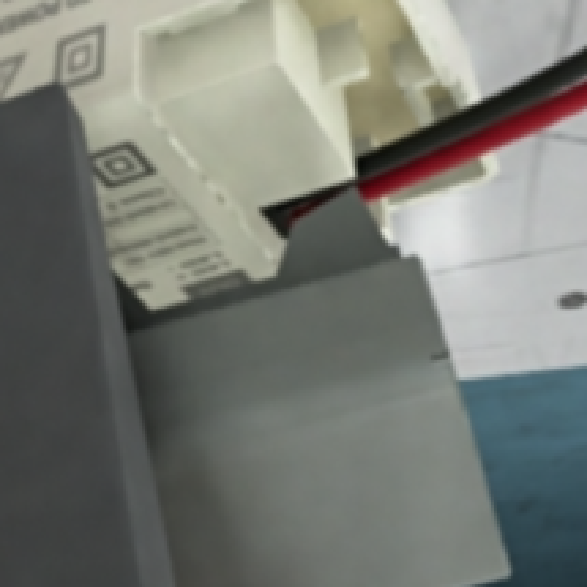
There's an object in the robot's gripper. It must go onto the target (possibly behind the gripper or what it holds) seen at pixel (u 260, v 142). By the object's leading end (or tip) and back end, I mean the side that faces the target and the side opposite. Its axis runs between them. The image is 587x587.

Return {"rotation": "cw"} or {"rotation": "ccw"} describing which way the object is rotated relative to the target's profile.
{"rotation": "cw"}
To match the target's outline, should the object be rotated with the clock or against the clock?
against
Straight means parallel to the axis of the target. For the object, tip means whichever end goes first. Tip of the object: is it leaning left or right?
Left.
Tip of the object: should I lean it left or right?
Right.
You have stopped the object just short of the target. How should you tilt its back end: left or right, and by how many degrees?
Left, 5°
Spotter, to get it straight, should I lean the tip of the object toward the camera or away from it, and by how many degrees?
Toward the camera, 2°
